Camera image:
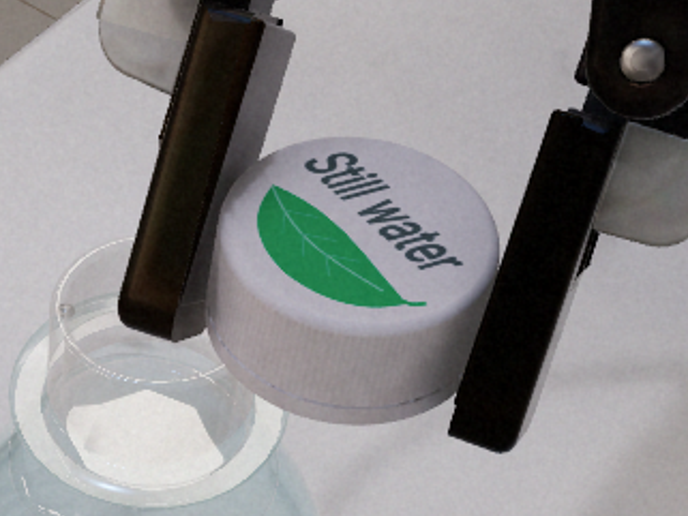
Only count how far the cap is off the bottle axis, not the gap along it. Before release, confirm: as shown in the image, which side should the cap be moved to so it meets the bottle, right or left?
Left

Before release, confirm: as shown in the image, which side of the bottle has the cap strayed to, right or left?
Right

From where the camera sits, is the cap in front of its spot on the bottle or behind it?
in front

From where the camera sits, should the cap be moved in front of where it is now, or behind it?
behind
